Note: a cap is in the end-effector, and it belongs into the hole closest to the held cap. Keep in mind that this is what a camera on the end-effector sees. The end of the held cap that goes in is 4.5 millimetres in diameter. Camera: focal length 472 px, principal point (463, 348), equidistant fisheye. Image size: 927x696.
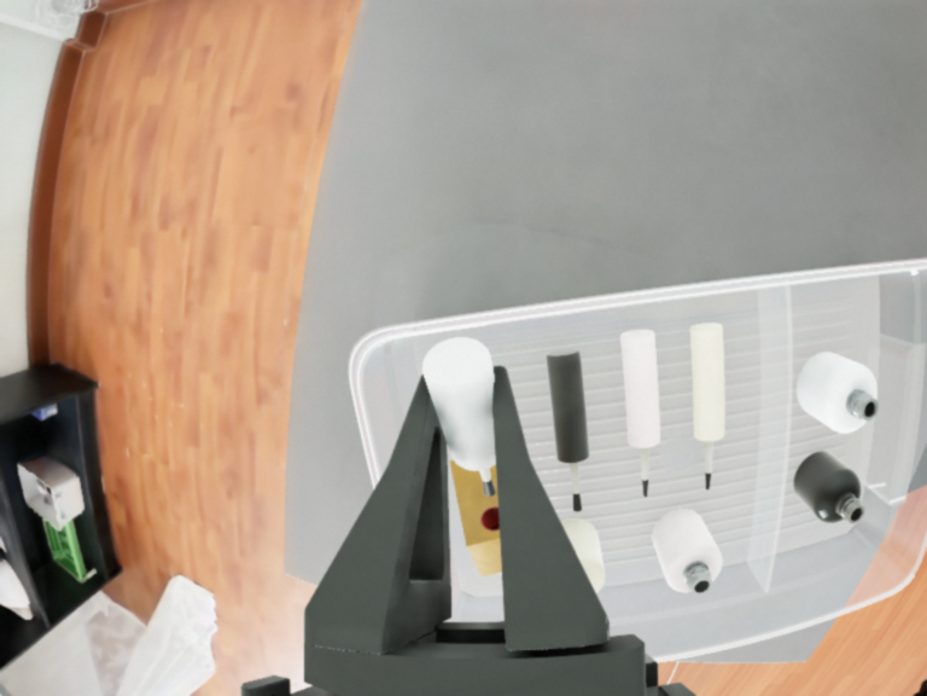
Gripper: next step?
Shift the cap 2.5 mm to the near side. Then slide it straight in.
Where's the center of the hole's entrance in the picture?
(494, 518)
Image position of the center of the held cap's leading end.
(490, 491)
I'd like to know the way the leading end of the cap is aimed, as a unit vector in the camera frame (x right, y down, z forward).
[0.17, 0.71, 0.68]
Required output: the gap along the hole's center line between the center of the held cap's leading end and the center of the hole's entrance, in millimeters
17.5 mm
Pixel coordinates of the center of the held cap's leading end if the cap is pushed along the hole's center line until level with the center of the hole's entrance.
(496, 512)
